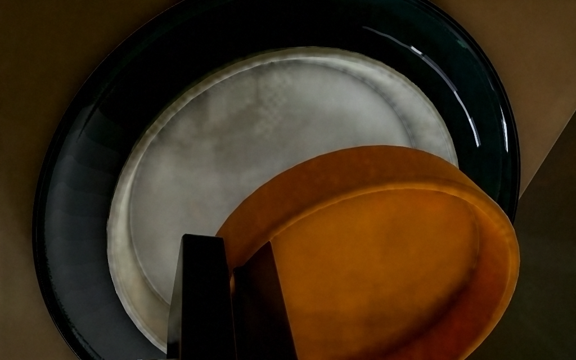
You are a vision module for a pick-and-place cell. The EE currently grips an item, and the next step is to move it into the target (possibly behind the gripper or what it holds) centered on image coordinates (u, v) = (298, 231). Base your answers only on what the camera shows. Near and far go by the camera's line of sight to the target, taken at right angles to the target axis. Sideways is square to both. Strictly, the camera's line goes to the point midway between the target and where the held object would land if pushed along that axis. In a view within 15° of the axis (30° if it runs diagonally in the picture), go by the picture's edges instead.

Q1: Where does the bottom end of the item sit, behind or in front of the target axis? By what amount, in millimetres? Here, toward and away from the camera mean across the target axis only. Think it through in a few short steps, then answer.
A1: Leading end at (347, 271), target at (298, 231)
Gap along the axis ≈ 36.6 mm
Pushed straight in, it lands at (293, 195)
Its miss has a component of 33.2 px toward the viewer
Scale that way ≈ 3.35 px/mm
Offset = 33.2 / 3.35 = 9.9 mm
=> In front, 9.9 mm
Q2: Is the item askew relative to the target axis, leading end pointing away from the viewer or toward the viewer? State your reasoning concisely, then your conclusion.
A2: Leading end at (347, 271)
10 mm back along its center line: (364, 308)
If it were straight, that would be at (367, 299)
The difference has a component of 6.0 px away from the viewer
At about 4.19 px/mm, that's 6.0 / 4.19 = 1.4 mm
Its back end leans asin(1.4 / 10) = 8° that way, so its leading end points toward the viewer
=> Toward
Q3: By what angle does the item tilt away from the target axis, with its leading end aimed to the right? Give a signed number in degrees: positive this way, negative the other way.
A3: 8
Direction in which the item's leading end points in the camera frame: [-0.23, -0.56, 0.80]
